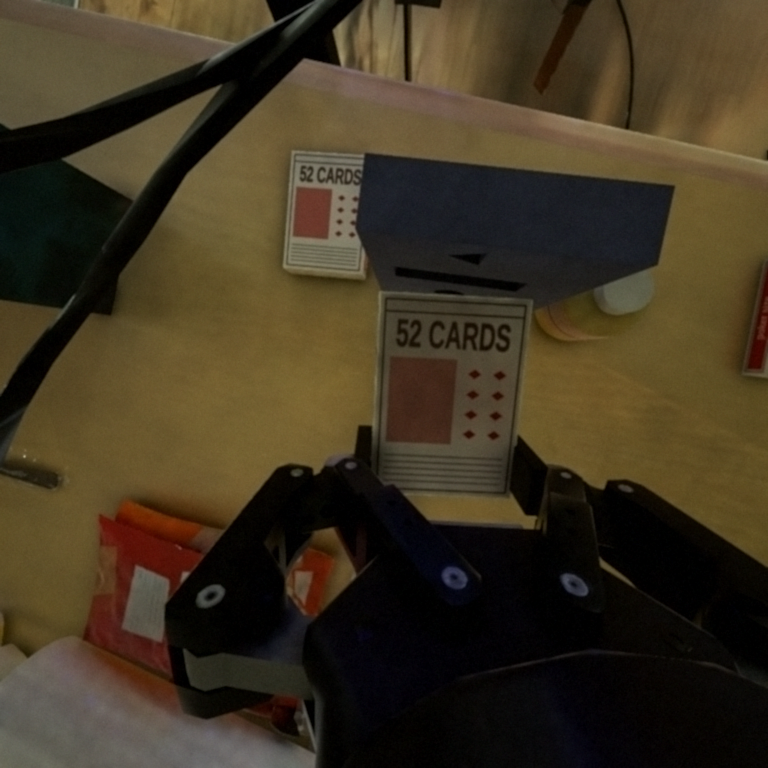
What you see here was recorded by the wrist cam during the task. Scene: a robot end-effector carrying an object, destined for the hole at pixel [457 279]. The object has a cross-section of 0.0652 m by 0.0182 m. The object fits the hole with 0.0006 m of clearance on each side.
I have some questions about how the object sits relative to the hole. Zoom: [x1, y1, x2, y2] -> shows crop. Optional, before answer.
[240, 100, 710, 570]
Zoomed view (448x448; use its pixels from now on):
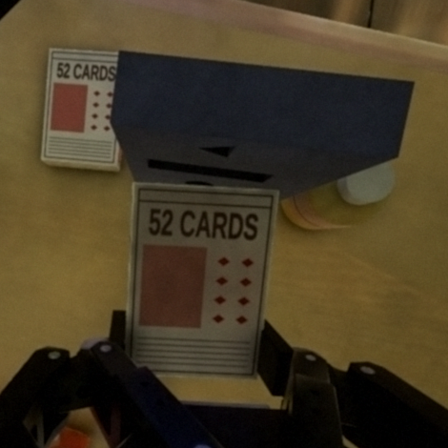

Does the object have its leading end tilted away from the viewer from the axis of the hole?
No

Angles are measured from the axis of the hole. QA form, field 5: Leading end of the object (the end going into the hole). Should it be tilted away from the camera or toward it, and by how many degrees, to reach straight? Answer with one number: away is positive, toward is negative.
4°

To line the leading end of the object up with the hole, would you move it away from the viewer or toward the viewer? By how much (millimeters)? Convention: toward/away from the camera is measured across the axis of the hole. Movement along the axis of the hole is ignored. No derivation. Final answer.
Away, 27.6 mm

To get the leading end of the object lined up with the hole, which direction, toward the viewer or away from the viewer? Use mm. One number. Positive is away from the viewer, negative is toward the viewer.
+27.6

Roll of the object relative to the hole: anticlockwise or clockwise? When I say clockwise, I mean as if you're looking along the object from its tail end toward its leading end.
Clockwise

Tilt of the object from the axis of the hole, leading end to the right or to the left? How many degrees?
Left, 5°

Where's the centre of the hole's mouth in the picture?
(207, 171)

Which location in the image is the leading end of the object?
(202, 188)

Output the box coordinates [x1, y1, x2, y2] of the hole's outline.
[146, 158, 275, 182]

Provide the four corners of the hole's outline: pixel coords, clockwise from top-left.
(146, 158), (275, 175), (262, 182), (148, 167)

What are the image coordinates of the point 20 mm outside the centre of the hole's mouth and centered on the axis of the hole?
(201, 207)

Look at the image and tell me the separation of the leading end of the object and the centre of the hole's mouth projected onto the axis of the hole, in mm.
14.6 mm

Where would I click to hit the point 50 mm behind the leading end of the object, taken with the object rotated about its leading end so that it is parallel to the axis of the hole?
(185, 292)

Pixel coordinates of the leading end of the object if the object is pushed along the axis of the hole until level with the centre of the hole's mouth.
(207, 156)
